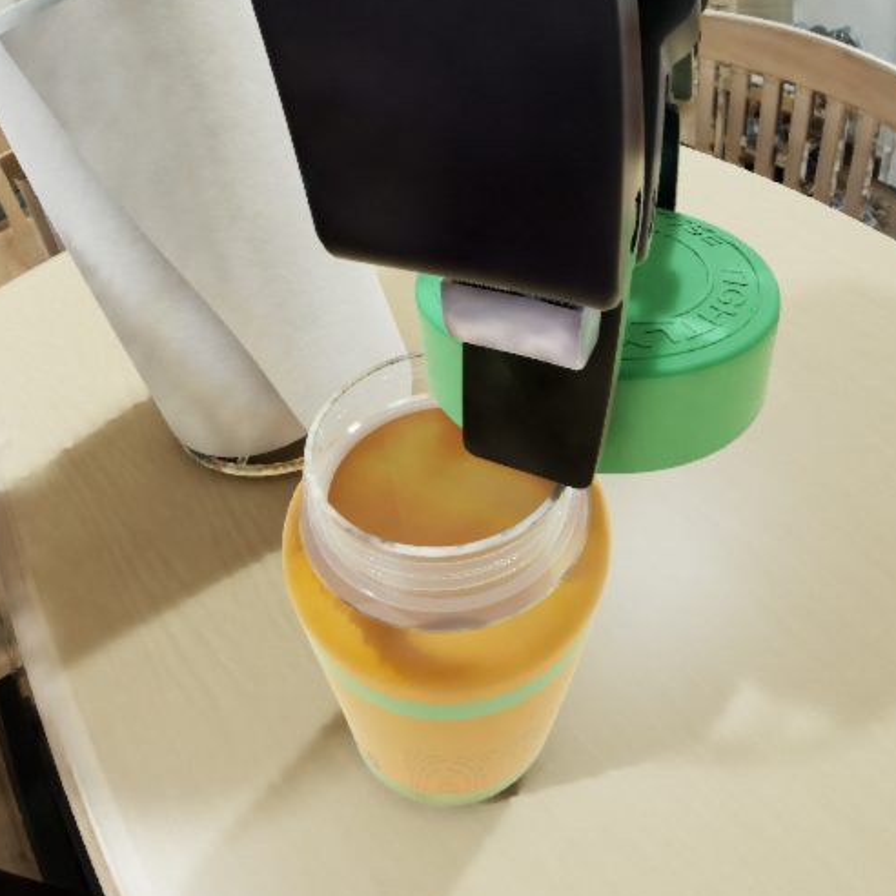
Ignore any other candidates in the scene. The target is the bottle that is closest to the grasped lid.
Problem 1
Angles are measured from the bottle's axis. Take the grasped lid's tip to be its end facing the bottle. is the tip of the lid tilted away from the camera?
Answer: no
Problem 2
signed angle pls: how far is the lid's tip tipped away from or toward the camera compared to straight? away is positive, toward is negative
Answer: -8°
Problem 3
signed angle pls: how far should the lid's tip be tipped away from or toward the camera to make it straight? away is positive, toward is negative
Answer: +8°
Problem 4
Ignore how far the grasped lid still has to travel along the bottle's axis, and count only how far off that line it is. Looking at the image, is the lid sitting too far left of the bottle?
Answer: No
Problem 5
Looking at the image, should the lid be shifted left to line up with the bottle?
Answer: Yes
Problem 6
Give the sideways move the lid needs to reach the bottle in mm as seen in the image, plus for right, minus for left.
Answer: -33.6 mm
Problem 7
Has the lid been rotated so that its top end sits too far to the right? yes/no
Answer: no
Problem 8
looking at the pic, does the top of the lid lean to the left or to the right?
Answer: left
